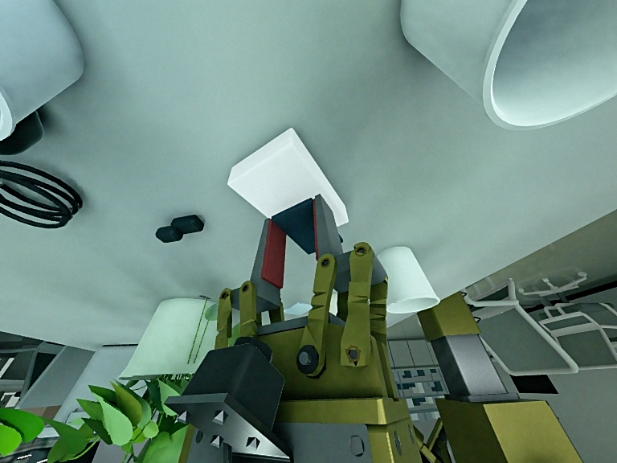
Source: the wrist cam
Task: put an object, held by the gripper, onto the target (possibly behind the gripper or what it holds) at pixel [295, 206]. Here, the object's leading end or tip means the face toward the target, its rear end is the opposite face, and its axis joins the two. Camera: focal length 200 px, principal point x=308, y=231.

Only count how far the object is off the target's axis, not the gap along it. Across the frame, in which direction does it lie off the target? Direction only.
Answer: right
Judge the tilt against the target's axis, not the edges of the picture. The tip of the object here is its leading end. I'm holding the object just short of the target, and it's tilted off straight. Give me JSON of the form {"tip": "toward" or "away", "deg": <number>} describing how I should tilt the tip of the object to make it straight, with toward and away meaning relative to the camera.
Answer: {"tip": "toward", "deg": 3}
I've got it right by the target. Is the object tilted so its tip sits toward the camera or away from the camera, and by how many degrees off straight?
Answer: Tip away from the camera, 3°
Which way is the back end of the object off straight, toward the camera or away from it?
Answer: Toward the camera, by 3°.
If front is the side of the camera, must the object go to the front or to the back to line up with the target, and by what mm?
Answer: To the front, 8.6 mm.
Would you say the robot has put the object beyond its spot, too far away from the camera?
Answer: Yes
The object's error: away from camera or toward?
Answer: Away from the camera.
